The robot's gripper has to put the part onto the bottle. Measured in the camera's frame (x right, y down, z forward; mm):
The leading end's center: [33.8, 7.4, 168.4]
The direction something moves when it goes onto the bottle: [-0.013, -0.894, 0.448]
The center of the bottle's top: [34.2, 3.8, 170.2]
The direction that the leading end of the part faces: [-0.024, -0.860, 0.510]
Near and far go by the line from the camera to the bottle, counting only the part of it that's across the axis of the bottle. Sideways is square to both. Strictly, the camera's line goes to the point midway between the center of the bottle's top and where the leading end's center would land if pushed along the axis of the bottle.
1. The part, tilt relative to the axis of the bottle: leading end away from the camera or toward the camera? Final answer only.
away
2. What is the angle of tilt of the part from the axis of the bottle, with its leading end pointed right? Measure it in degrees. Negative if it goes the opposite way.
-1.5
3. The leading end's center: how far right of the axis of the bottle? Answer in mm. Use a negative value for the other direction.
-0.4
